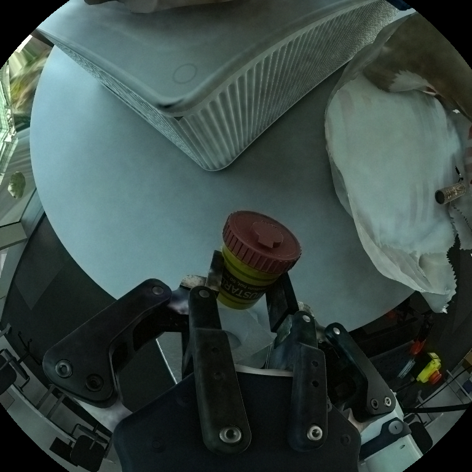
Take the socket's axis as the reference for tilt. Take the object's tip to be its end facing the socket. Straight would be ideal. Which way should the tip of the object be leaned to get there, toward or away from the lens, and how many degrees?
Toward the lens, 4.9°
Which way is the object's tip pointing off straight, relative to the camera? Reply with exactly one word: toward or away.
away
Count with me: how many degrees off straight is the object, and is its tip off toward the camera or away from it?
4.9 degrees, away from the camera.
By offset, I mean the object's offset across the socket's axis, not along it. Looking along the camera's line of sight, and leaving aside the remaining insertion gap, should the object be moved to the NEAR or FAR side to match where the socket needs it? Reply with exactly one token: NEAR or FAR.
NEAR
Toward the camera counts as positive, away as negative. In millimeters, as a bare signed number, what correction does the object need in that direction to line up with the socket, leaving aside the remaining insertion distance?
11
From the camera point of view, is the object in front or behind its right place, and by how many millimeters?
Behind, 11 mm
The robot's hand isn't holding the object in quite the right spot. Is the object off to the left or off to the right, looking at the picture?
It's off to the right.
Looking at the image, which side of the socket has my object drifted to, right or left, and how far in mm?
Right, 8 mm
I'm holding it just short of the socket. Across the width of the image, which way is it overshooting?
To the right.
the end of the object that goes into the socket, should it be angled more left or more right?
right
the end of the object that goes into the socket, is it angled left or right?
left
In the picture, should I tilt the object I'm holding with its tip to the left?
No
